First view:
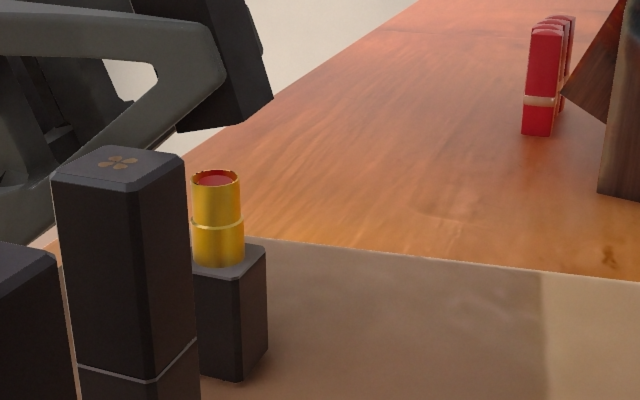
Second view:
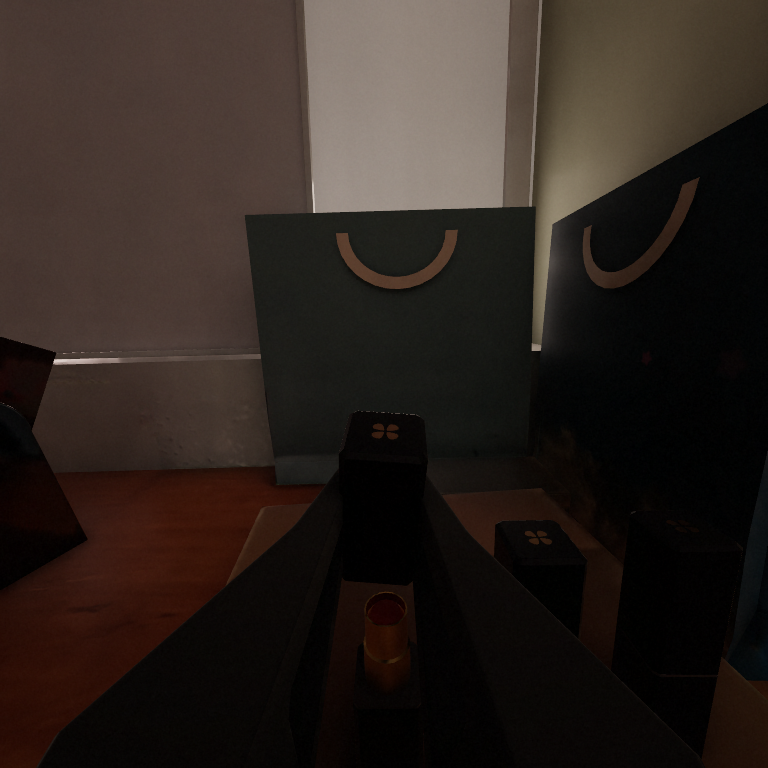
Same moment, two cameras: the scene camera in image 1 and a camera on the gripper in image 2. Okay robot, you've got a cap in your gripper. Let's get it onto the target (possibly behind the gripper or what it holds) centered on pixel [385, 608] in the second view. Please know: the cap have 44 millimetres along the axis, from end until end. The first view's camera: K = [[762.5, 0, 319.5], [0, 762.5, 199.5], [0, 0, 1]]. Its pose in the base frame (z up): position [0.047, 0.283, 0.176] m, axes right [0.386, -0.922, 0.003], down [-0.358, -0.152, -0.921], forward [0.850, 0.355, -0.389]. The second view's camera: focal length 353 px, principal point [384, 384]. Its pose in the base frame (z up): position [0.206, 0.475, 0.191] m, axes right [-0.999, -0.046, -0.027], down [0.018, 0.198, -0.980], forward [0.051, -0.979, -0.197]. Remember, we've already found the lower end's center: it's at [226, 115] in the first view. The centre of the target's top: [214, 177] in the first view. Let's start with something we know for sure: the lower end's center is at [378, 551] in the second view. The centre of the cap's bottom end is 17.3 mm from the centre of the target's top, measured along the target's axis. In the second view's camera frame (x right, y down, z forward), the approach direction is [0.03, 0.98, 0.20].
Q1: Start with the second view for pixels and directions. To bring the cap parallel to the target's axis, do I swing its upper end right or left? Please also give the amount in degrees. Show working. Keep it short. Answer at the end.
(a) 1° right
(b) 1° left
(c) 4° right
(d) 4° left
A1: Lower end at [378, 551]
30 mm back along its center line: [382, 474]
If it were straight, that would be at [375, 459]
The difference has a component of 7.0 px right
At about 3.6 px/mm, that's 7.0 / 3.6 = 1.9 mm
Its upper end leans asin(1.9 / 30) = 4° that way, so its lower end points left
Final answer: d
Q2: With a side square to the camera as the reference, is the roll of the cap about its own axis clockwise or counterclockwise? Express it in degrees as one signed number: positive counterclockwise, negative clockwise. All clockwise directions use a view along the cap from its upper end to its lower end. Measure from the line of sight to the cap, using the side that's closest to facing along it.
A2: -1
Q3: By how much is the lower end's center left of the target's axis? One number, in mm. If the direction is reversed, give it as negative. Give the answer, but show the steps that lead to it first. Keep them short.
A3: Lower end at [378, 551], target at [385, 608]
Gap along the axis ≈ 17.3 mm
Pushed straight on, it lands at [380, 599]
Its miss has a component of 5.4 px left
Scale that way ≈ 3.22 px/mm
Offset = 5.4 / 3.22 = 1.7 mm
Final answer: 1.7
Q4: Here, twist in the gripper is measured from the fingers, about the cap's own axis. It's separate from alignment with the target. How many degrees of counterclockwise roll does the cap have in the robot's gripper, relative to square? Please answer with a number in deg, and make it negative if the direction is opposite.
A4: -2
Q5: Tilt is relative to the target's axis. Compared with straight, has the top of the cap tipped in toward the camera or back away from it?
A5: It has tipped 15 degrees in toward the camera.
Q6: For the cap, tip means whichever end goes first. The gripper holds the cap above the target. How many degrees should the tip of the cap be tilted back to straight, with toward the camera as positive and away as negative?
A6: +15°
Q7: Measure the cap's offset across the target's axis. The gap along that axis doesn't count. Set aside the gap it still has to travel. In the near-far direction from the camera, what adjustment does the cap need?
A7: Move it nearer the camera.
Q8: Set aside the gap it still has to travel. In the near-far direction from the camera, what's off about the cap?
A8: It's too far from the camera.
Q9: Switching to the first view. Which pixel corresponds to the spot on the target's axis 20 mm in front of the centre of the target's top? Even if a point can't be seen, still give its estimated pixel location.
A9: [211, 105]
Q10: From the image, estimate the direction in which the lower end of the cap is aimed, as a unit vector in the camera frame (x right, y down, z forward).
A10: [0.27, 0.90, 0.36]
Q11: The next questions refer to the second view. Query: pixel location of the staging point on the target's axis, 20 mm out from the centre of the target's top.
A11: [383, 550]
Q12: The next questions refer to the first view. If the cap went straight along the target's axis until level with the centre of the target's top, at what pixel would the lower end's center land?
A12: [228, 177]
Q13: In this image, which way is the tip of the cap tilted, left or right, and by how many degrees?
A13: Right, 15 degrees
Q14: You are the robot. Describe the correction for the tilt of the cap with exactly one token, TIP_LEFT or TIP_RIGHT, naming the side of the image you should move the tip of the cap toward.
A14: TIP_LEFT
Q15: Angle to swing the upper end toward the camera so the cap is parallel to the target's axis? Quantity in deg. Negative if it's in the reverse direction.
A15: 3
